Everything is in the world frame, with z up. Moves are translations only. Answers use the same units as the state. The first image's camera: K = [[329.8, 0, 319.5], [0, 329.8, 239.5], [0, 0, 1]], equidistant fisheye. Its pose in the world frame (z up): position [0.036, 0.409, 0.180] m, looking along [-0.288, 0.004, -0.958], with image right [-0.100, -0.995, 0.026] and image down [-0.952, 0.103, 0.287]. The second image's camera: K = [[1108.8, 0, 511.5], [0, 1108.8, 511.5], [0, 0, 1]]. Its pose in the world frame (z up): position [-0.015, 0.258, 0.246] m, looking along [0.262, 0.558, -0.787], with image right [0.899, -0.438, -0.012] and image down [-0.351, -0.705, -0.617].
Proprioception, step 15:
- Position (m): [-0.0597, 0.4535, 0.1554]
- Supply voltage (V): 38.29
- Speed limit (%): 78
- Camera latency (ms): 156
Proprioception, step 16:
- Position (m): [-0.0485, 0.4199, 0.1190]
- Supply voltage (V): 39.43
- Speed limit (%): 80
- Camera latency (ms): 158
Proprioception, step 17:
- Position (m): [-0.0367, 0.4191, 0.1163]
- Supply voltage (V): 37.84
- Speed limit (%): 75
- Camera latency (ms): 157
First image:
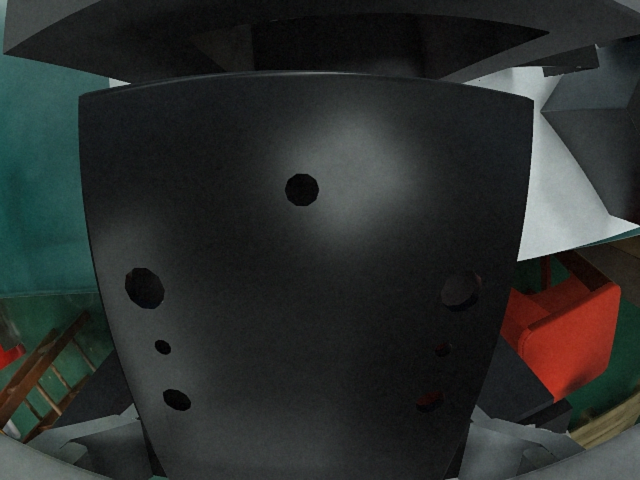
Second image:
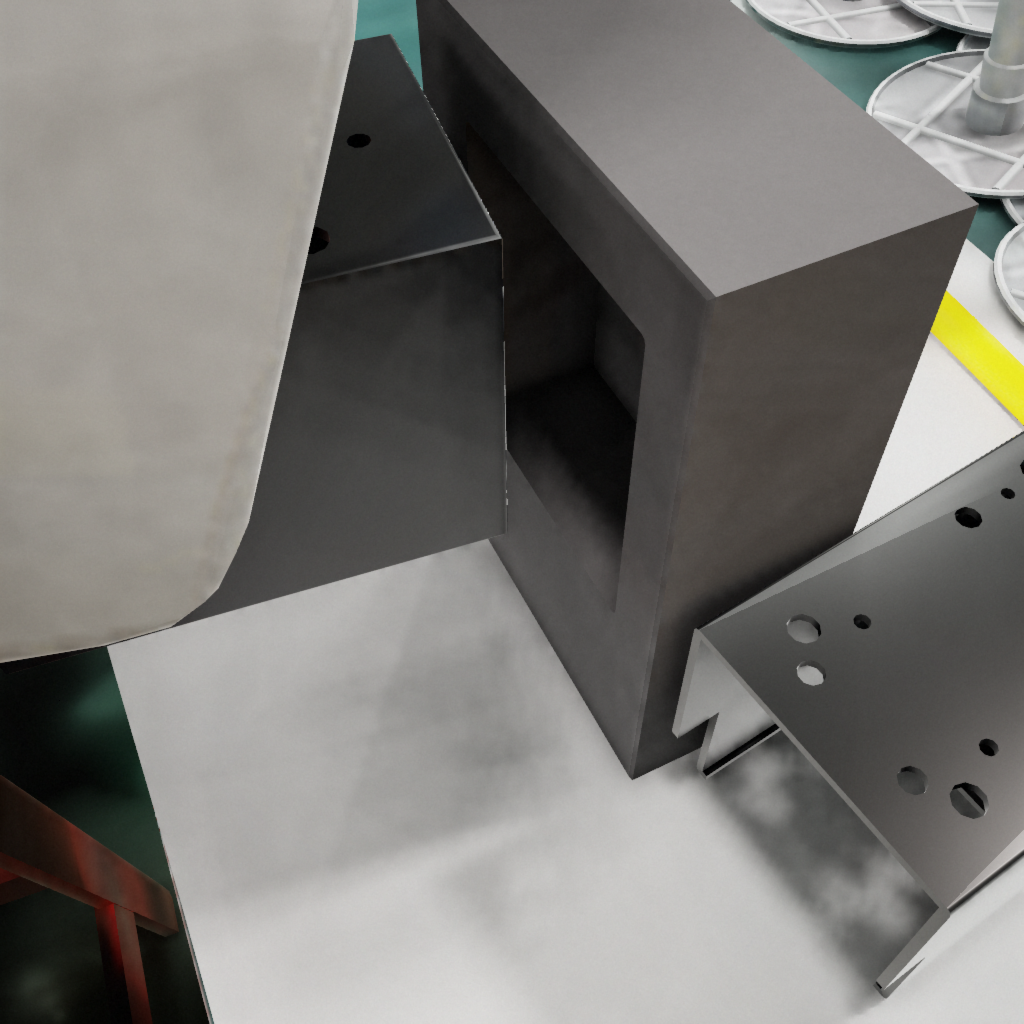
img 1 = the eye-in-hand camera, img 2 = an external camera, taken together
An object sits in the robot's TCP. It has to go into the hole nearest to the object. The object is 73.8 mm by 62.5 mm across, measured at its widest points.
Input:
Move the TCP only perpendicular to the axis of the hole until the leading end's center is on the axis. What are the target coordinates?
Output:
[-0.0367, 0.4043, 0.1014]
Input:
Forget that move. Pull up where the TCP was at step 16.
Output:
[-0.0485, 0.4199, 0.1190]
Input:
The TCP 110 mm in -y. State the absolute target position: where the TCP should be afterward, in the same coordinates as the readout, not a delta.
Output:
[-0.0367, 0.3091, 0.1163]
